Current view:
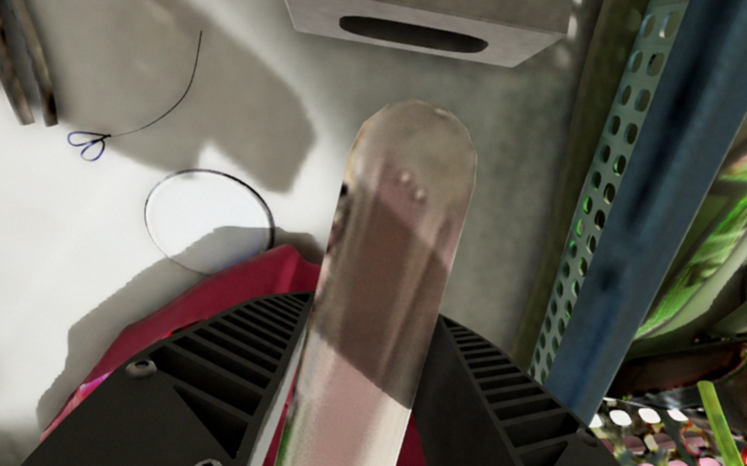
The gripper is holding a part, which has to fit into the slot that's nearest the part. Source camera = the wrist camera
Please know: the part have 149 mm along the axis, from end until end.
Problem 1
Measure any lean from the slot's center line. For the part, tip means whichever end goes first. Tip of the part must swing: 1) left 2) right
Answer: 1

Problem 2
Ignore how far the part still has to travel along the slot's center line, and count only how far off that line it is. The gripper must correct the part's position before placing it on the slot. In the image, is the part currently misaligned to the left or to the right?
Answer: To the right
